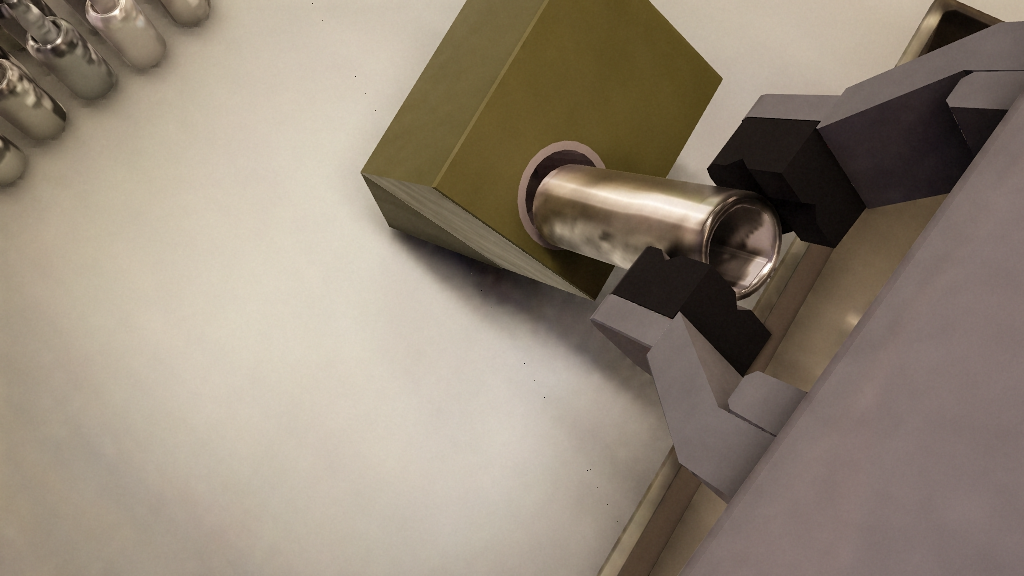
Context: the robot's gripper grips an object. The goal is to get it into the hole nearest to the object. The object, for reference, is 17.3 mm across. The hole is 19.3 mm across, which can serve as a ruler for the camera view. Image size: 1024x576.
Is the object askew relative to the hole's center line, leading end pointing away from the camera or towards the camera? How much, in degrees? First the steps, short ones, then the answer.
If it were straight, the object would be seen about 33° from end-on
It's seen about 34° from end-on
Its tail end leans 34 - 33 = 1° away from the camera, so its leading end points towards the camera
So: towards, 1°

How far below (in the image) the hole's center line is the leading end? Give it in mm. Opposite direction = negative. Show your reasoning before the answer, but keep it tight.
Leading end at [566, 205], hole at [565, 196]
Gap along the axis ≈ 1.8 mm
Pushed straight in, it lands at [562, 204]
Its miss has a component of 8.9 px down in the image
Scale that way ≈ 4.81 px/mm
Offset = 8.9 / 4.81 = 1.9 mm
So: +1.9

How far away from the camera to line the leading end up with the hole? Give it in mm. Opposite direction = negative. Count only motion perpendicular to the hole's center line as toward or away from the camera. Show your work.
Leading end at [566, 205], hole at [565, 196]
Gap along the axis ≈ 1.8 mm
Pushed straight in, it lands at [562, 204]
Its miss has a component of 1.5 px towards the camera
Scale that way ≈ 4.02 px/mm
Offset = 1.5 / 4.02 = 0.4 mm
So: +0.4

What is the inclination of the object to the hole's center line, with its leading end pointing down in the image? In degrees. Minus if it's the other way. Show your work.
Leading end at [566, 205]
30 mm back along its center line: [659, 228]
If it were straight, that would be at [659, 222]
The difference has a component of 5.4 px down in the image
At about 5.79 px/mm, that's 5.4 / 5.79 = 0.9 mm
Its tail end leans asin(0.9 / 30) = 2° that way, so its leading end points up in the image
So: -2

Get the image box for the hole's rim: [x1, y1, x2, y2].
[525, 149, 603, 241]

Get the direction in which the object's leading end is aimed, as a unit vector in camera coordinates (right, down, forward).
[-0.48, -0.22, 0.85]

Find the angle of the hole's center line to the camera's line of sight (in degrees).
33°

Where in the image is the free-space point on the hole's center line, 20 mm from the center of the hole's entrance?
[622, 205]

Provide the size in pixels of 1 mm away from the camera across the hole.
4.0
